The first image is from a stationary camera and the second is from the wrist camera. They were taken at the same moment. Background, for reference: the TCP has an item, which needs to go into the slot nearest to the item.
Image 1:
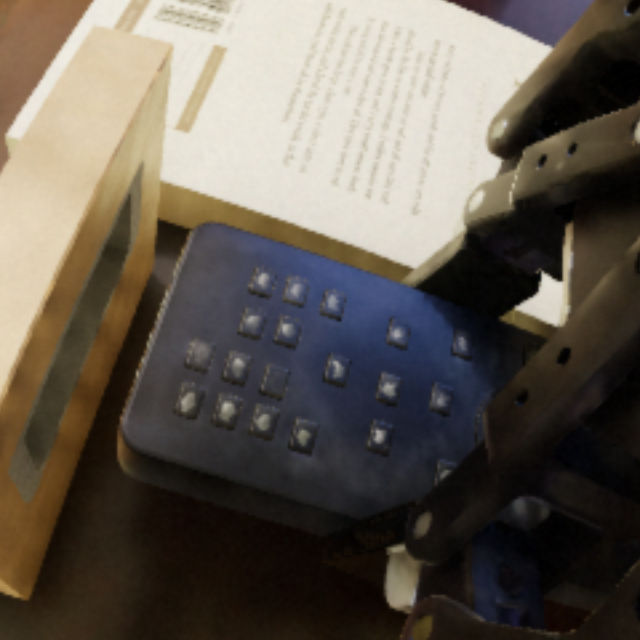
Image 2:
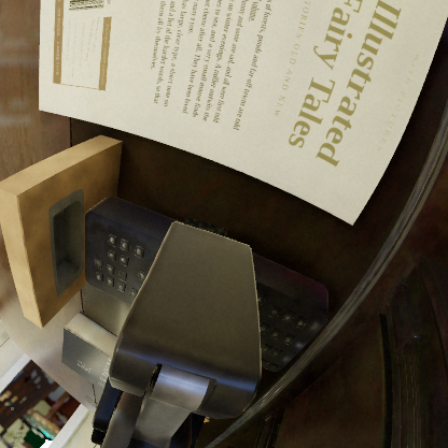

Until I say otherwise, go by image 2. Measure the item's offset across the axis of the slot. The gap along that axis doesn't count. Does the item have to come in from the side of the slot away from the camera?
Yes

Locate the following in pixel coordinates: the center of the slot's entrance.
(68, 246)

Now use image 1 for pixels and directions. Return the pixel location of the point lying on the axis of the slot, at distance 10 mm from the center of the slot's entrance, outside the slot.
(128, 343)

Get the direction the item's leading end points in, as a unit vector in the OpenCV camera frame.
[-0.95, -0.30, -0.07]

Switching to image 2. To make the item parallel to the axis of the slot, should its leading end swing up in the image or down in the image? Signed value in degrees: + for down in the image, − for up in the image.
-1

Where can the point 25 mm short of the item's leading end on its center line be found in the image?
(129, 256)

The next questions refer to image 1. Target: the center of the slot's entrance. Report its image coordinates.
(83, 329)

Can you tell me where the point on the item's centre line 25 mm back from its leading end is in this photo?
(261, 375)

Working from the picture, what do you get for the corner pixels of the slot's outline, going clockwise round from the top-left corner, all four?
(131, 186), (129, 250), (38, 475), (23, 437)

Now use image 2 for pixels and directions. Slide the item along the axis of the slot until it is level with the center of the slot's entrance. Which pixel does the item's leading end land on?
(77, 231)

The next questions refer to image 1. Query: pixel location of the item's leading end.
(153, 341)

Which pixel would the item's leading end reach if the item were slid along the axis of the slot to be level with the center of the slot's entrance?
(95, 324)

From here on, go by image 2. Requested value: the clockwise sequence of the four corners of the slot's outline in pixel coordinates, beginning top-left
(51, 217), (80, 197), (81, 268), (58, 289)

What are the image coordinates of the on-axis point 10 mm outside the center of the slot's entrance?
(80, 252)

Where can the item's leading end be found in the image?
(94, 240)
